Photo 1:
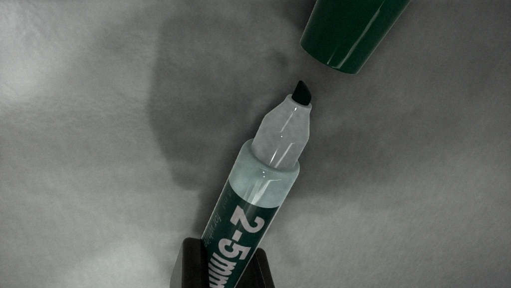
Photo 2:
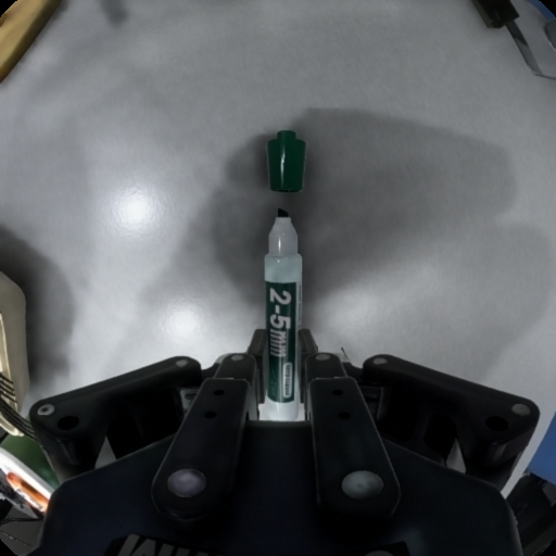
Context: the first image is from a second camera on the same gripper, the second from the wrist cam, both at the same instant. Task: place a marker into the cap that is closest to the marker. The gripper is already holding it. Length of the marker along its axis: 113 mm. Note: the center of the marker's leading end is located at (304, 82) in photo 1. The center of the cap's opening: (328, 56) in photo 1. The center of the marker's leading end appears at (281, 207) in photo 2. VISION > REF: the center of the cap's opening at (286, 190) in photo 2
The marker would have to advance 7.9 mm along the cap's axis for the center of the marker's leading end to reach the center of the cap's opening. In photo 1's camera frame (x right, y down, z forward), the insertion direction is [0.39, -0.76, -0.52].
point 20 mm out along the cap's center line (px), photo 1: (290, 124)
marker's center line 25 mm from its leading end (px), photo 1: (265, 162)
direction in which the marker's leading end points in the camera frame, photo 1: [0.37, -0.80, -0.47]
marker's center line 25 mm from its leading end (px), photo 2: (281, 261)
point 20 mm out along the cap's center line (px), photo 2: (285, 233)
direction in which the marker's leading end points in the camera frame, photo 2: [-0.01, -0.98, -0.18]
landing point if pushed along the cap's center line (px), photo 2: (281, 190)
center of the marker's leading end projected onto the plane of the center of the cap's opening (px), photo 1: (320, 53)
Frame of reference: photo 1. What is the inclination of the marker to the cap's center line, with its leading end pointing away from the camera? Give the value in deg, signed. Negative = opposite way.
4
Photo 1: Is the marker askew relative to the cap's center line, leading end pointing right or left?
left
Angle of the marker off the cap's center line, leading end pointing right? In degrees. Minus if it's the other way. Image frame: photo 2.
-1
